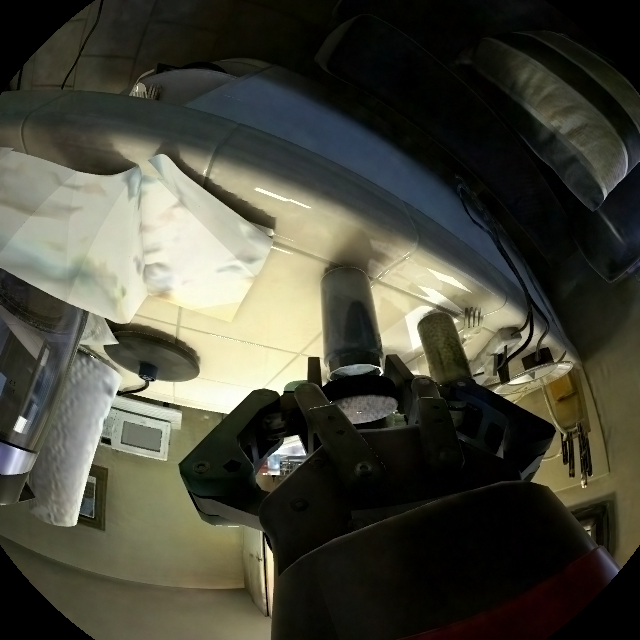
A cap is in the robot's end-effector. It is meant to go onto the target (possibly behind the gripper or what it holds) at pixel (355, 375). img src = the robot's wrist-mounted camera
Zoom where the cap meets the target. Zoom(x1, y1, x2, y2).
zoom(280, 300, 430, 450)
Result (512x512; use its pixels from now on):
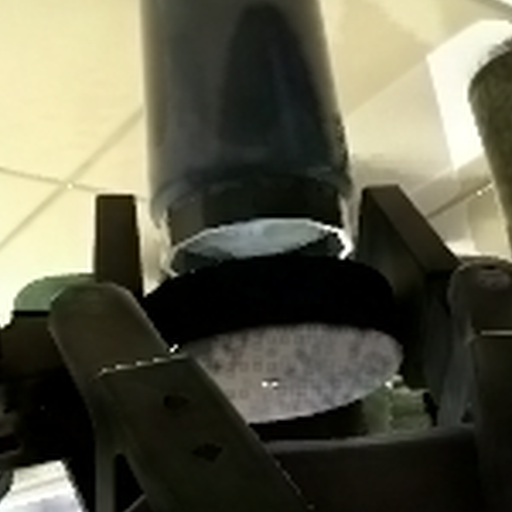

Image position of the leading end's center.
(262, 314)

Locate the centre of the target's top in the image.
(257, 258)

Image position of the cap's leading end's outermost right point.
(392, 297)

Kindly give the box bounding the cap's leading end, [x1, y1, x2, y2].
[130, 252, 393, 363]

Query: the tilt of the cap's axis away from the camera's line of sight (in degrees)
66°

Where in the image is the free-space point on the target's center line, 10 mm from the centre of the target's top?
(262, 305)

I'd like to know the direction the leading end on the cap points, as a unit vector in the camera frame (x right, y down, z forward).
[-0.03, -0.77, 0.64]

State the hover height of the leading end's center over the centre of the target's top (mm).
19.7 mm

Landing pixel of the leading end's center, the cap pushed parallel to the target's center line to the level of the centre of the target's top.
(251, 209)

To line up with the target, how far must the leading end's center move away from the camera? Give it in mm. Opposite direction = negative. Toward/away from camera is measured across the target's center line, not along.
+24.3

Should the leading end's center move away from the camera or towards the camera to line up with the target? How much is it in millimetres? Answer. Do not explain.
away, 24.3 mm

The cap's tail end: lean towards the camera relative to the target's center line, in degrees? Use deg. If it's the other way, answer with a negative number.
+6

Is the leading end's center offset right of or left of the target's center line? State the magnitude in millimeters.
left, 0.2 mm

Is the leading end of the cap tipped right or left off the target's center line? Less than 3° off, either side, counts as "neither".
neither

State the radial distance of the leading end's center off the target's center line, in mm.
24.3 mm
